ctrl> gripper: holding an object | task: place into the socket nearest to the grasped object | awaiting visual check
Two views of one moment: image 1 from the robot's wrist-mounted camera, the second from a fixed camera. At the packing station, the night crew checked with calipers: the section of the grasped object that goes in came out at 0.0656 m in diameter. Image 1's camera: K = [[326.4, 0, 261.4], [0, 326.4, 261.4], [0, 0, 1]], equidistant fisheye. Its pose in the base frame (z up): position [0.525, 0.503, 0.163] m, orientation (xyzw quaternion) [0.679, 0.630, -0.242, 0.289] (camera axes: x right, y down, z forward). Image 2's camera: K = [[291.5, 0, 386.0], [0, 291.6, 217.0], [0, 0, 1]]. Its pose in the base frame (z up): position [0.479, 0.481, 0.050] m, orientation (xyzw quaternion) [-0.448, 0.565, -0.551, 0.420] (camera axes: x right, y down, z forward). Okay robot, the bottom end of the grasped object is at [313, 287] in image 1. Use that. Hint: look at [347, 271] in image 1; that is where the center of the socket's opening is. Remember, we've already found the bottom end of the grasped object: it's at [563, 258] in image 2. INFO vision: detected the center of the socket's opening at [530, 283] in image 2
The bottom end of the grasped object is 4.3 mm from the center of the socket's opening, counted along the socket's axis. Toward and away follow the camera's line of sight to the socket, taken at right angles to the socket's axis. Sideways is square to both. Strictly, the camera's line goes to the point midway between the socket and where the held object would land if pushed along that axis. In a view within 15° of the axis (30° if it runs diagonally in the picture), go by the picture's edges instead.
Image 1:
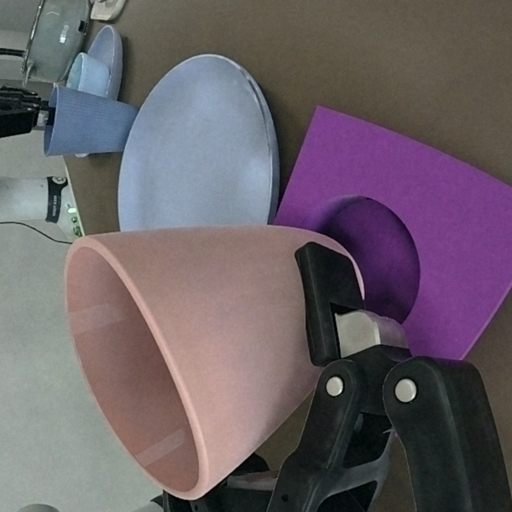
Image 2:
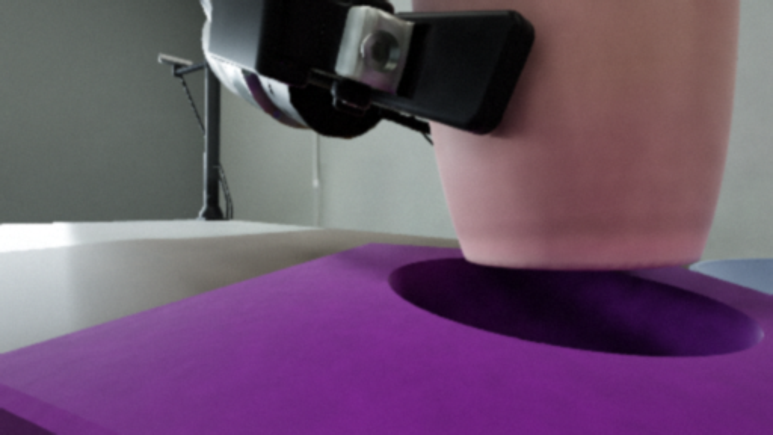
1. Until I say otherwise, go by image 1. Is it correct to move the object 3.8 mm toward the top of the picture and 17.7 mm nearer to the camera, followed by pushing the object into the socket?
No. Tilt the object's rear end 6.7 degrees toward the top of the picture, pivoting on its leading end. Then make that move, and slide it straight in.
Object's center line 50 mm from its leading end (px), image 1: [241, 322]
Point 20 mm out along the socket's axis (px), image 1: [323, 276]
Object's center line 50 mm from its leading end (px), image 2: [548, 85]
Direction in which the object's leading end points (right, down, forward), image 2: [0.05, 1.00, -0.06]
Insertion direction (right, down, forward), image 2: [-0.02, 1.00, 0.04]
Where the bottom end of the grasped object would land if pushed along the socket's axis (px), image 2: [562, 273]
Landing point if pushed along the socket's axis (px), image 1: [318, 286]

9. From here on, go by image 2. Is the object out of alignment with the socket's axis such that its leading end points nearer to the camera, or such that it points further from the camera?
Nearer

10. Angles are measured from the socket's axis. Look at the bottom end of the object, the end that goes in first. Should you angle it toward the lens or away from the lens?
away

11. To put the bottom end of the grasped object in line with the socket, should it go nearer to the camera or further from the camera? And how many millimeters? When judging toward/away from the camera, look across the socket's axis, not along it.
Nearer, 16.7 mm

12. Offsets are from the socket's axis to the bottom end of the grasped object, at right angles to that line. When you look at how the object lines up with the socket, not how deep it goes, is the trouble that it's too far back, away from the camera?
Yes
